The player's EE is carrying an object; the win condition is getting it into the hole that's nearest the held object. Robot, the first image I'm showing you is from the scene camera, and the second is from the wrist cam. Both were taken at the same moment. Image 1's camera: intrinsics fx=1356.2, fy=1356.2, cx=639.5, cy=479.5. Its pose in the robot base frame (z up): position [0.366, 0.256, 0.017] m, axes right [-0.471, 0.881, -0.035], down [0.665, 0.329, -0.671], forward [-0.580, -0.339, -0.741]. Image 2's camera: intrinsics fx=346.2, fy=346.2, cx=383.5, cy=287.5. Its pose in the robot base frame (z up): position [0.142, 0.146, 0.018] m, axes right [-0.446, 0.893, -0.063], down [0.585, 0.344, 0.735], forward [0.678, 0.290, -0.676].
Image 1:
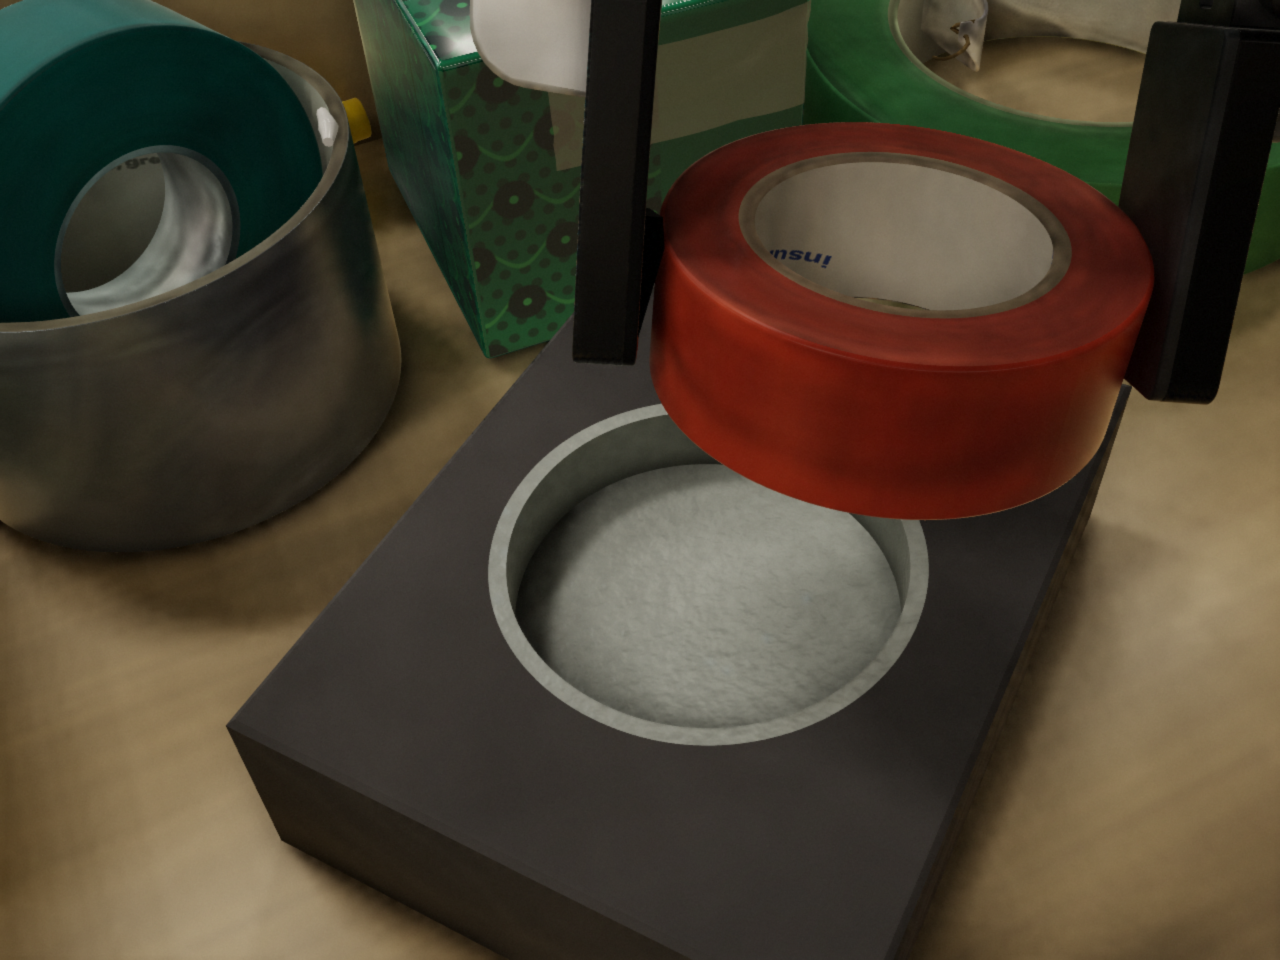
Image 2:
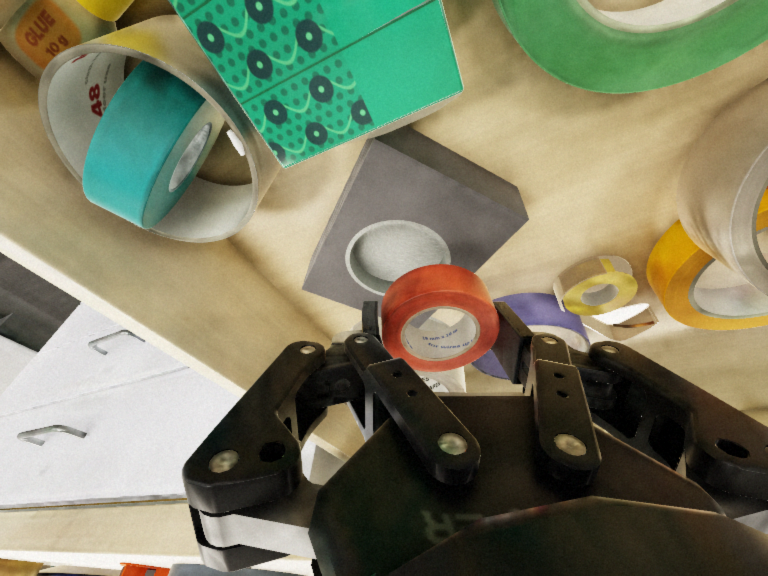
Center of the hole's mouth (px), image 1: (707, 553)
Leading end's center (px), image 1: (876, 372)
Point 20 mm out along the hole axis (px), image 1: (707, 452)
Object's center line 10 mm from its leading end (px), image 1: (890, 299)
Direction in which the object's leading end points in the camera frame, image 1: [-0.05, 0.77, 0.63]
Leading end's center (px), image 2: (434, 307)
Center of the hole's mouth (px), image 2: (397, 263)
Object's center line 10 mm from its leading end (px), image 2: (437, 321)
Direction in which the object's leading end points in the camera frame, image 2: [-0.01, -0.63, 0.78]
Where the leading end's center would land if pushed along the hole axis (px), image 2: (432, 263)
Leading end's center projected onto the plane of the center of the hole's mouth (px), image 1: (853, 546)
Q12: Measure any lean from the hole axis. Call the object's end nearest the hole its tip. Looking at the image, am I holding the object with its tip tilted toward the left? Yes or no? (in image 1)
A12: Yes
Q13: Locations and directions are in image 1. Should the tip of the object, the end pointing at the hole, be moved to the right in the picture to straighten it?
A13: Yes
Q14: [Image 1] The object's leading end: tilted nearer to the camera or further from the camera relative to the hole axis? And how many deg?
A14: Nearer, 9°
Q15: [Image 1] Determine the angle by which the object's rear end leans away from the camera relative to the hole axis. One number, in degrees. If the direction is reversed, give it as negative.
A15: 9
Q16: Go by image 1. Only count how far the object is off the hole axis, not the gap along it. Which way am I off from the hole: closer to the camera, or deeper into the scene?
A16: Deeper into the scene.
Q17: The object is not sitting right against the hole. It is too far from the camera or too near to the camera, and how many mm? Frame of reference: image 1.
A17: Too far from the camera, by 3 mm.
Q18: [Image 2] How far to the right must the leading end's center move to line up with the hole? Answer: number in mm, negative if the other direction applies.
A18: -20
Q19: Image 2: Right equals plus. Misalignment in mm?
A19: 20 mm
